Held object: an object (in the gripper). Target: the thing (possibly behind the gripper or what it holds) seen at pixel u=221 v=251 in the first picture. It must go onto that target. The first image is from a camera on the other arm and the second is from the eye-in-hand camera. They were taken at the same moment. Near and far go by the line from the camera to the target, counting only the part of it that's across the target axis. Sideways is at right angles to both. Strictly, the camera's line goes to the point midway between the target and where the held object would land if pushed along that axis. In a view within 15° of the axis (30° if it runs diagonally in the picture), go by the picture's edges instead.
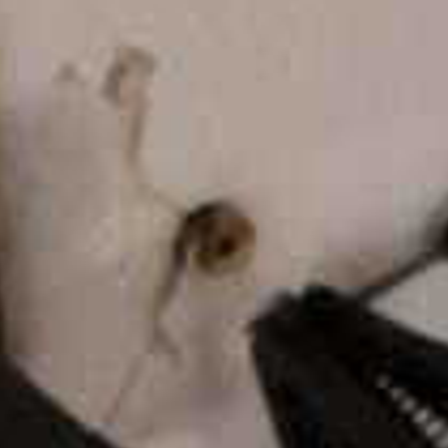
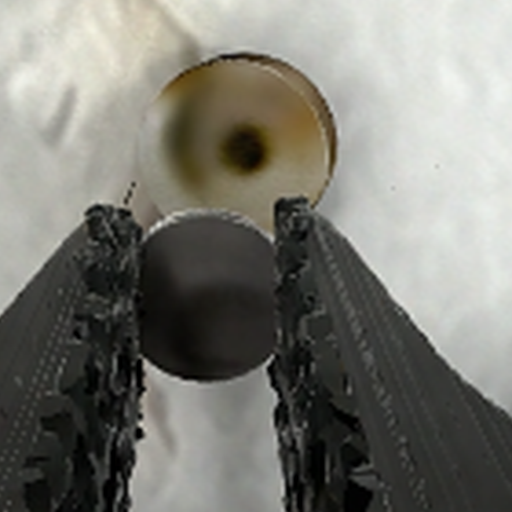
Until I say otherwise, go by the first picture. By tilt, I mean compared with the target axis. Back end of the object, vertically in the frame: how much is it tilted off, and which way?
14.9°, up

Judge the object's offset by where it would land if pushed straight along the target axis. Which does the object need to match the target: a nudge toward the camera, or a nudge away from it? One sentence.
It needs a nudge toward the camera.

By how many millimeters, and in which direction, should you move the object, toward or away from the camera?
9.0 mm toward the camera
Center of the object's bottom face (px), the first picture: (274, 319)
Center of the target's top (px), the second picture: (231, 156)
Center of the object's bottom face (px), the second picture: (207, 290)
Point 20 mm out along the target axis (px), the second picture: (185, 196)
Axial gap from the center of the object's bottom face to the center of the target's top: 25.0 mm
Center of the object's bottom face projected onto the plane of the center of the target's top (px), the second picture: (260, 224)
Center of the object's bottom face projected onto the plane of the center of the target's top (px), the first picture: (233, 271)
